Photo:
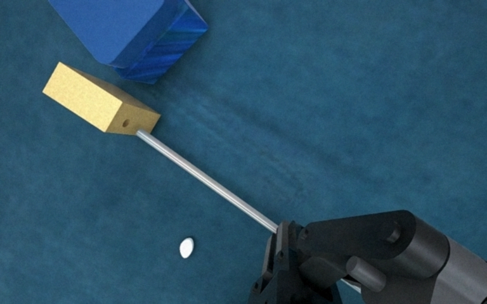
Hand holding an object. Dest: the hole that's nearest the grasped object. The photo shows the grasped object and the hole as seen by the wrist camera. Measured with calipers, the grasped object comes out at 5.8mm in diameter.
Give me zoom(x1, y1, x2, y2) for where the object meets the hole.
zoom(110, 70, 210, 170)
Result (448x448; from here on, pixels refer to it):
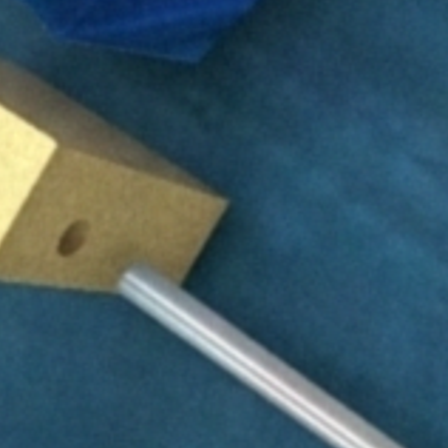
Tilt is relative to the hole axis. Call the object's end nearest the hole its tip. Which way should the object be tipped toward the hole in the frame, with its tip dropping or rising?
dropping
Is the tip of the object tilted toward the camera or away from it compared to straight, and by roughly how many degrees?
Away from the camera, 3°
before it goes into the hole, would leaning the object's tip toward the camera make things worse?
no
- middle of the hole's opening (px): [74, 237]
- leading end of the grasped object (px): [129, 275]
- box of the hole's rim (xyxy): [57, 218, 90, 256]
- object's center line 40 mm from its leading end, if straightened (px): [345, 415]
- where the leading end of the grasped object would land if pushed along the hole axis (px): [76, 241]
